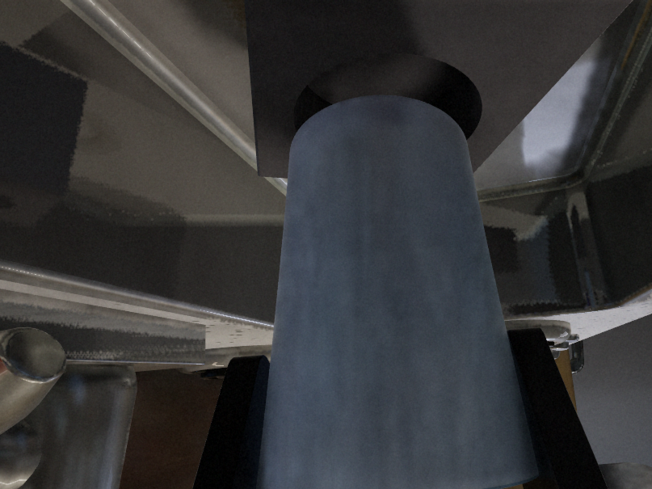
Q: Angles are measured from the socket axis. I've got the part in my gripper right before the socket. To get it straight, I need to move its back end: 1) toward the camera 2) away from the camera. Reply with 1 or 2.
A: 2
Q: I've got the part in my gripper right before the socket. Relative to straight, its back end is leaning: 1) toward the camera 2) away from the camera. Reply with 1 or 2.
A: 1
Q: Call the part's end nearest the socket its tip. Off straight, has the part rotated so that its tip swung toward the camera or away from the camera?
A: Away from the camera
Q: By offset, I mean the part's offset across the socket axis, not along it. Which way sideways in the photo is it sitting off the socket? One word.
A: left
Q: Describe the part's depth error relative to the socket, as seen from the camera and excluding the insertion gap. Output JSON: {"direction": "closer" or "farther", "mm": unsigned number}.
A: {"direction": "closer", "mm": 2.9}
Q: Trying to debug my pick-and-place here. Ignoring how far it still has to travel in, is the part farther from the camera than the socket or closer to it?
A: Closer
